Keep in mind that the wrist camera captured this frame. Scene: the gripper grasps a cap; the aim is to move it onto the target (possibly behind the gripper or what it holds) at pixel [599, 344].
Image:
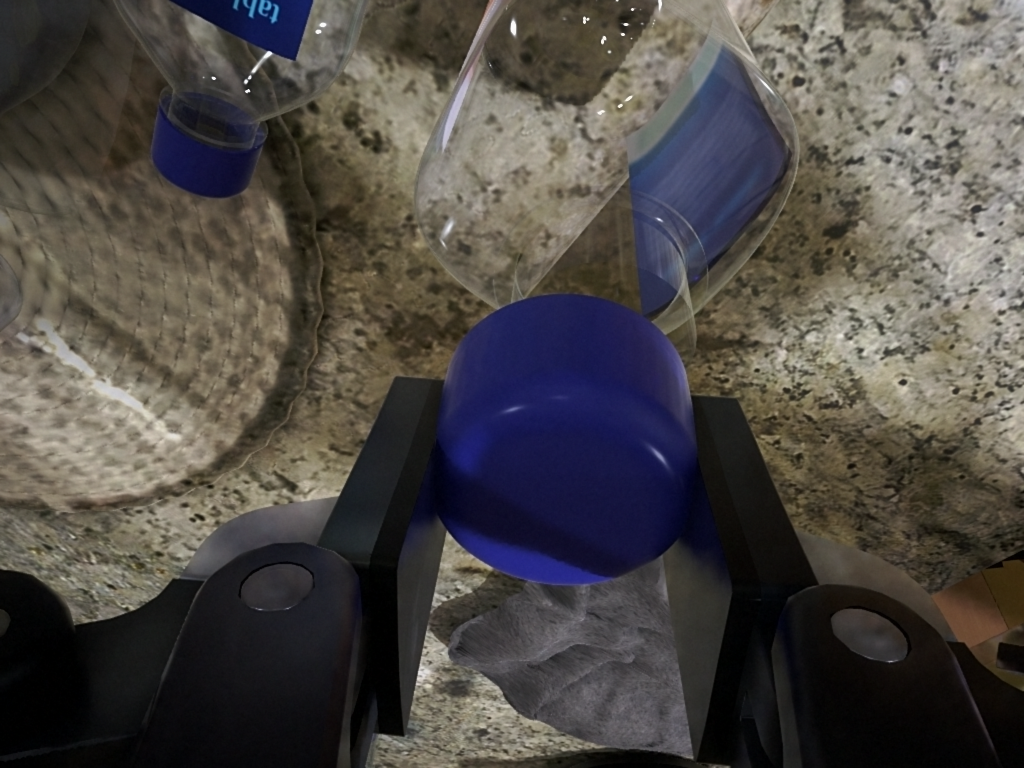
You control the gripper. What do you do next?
Tilt the cap's rear end 4° away from the camera, pivoting on its leading end. Shift the cap 4.5 mm right and 3.0 mm toward the camera. Then push it straight on.
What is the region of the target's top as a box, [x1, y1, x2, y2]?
[506, 262, 695, 414]
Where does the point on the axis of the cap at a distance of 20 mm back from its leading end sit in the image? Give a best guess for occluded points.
(560, 509)
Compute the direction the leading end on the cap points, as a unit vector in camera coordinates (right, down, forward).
[0.08, -0.59, 0.81]
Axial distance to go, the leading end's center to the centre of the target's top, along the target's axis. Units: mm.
7.8 mm
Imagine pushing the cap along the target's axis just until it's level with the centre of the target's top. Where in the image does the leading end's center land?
(566, 361)
